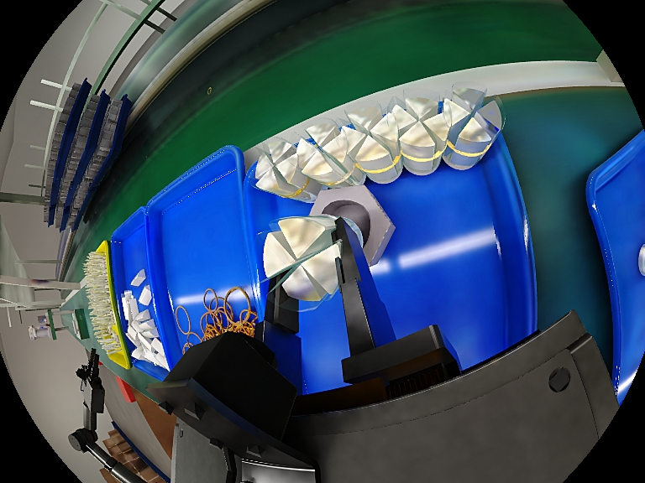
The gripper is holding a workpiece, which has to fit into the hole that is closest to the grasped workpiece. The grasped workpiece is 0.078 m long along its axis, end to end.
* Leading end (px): (338, 241)
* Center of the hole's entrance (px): (343, 227)
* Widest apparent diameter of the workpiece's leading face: 50 px
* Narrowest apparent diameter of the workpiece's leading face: 47 px
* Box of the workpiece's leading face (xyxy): [315, 216, 363, 265]
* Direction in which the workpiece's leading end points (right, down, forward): [0.33, -0.14, 0.93]
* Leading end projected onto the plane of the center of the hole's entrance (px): (342, 241)
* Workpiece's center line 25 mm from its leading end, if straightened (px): (325, 240)

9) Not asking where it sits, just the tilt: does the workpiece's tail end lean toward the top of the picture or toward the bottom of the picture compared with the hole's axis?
Down
